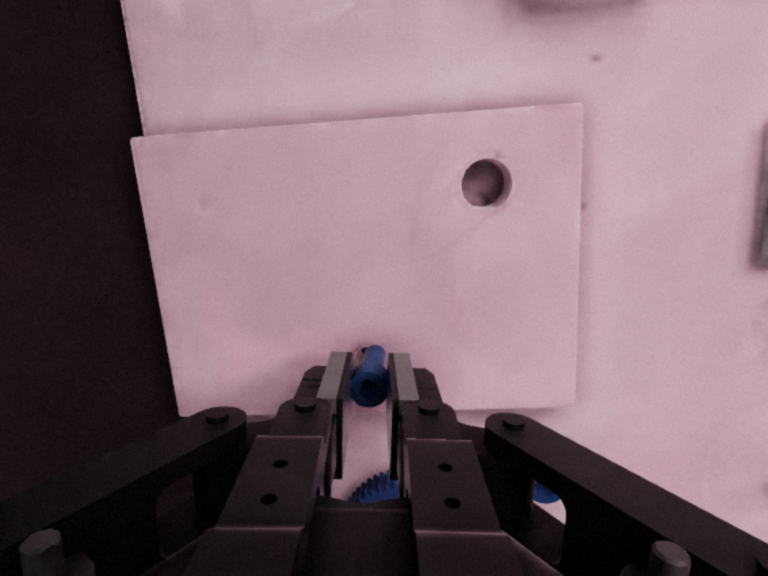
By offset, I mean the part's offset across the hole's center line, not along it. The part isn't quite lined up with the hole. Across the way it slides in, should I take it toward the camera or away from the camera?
away
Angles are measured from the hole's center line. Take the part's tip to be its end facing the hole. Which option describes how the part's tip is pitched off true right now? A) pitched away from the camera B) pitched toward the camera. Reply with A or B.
B
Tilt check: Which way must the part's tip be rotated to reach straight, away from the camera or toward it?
The tip must be rotated 2° away from the camera.
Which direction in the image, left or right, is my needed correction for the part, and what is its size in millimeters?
Left, 2.6 mm
